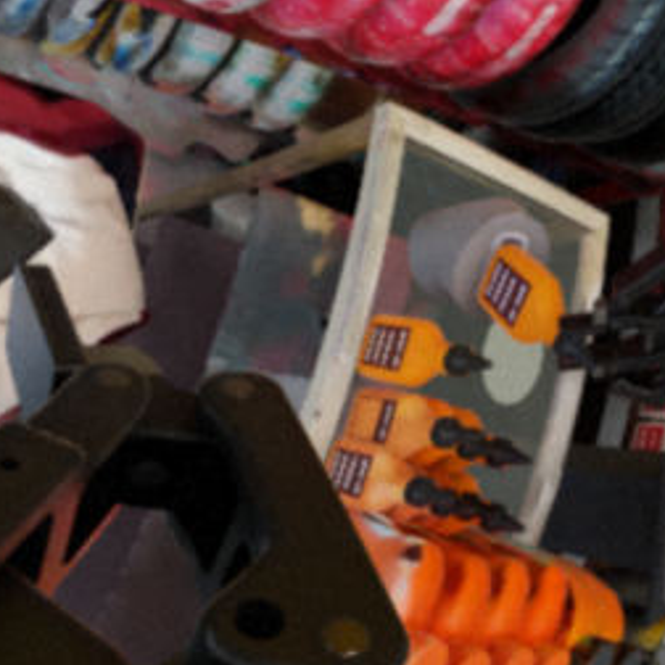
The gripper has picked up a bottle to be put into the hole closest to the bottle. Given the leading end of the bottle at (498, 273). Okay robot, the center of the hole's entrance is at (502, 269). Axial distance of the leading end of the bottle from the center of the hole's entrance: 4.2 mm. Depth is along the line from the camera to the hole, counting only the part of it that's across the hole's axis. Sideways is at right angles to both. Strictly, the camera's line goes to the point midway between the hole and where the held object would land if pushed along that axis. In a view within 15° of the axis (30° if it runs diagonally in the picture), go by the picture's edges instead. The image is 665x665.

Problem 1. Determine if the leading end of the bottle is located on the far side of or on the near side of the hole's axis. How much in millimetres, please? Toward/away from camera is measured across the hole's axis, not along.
Can't tell exactly from this view: somewhere between 11 mm to the near side and 3 mm to the far side. A closer look or another angle would help.
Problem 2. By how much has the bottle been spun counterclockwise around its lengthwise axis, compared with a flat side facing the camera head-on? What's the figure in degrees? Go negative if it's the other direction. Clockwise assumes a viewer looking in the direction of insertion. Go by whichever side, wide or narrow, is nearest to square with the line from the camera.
24
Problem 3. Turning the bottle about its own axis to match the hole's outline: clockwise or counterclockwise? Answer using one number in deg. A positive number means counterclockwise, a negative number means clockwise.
7
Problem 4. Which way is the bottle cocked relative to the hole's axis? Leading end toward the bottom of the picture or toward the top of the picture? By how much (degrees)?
4° down
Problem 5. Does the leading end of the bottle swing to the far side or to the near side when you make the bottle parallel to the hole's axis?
Far side
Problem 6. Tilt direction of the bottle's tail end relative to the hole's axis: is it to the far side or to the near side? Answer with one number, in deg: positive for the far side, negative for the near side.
3
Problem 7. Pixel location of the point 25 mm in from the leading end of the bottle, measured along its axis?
(511, 286)
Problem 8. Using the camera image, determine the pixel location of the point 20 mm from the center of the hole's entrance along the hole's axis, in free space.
(512, 279)
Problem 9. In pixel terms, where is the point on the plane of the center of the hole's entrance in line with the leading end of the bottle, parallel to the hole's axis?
(496, 271)
